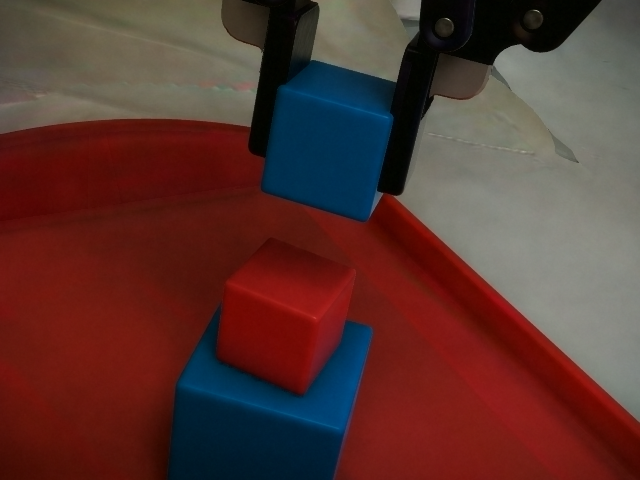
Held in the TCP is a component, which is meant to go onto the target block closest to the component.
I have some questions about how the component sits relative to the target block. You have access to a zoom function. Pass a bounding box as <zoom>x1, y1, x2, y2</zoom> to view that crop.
<zoom>90, 40, 420, 370</zoom>
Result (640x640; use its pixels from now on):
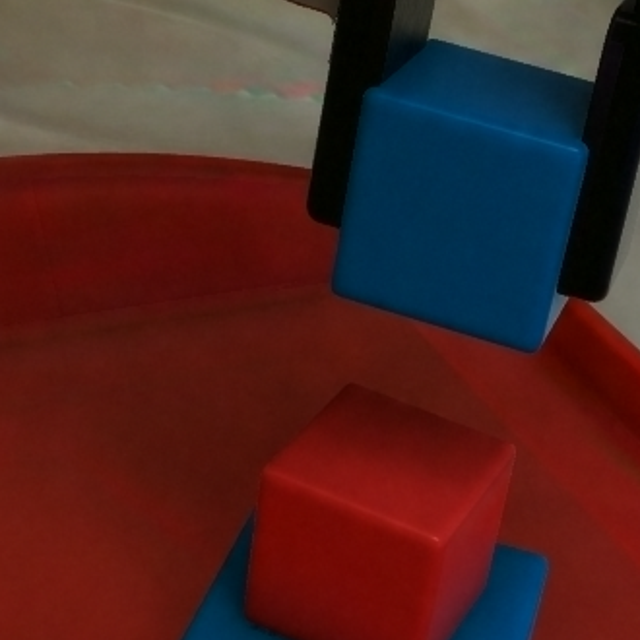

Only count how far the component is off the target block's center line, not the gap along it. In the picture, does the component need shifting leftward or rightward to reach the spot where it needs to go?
It needs shifting leftward.

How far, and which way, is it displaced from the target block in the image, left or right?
5 mm right

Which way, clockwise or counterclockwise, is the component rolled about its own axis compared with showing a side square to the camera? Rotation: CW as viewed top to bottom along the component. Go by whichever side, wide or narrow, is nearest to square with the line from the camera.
clockwise

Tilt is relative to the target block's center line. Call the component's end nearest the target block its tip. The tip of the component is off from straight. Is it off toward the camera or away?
toward

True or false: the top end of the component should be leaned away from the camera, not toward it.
False

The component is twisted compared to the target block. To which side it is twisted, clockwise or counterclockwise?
Counterclockwise

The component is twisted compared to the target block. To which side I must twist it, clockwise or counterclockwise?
Clockwise

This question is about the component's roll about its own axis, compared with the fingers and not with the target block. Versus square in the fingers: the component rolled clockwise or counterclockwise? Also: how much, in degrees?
1° clockwise

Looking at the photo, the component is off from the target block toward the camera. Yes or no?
No

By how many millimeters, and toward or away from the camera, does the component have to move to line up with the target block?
1 mm toward the camera.

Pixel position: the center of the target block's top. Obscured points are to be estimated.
[393, 454]

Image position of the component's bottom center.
[459, 288]

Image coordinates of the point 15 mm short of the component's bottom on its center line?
[480, 188]

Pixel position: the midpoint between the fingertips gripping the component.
[468, 239]

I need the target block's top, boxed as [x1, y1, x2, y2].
[257, 376, 520, 543]

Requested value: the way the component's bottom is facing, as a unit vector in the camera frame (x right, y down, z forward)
[-0.19, 0.87, 0.46]

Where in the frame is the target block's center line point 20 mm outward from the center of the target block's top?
[413, 340]

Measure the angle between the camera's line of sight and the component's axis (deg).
66

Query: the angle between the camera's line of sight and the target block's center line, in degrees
55

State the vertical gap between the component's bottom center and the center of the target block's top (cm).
2.9

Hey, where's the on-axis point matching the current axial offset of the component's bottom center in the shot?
[423, 285]

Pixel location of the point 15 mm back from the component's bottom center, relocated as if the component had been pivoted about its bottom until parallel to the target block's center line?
[477, 192]

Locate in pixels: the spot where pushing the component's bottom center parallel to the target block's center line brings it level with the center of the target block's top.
[427, 456]

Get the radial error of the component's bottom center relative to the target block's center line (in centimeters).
0.5
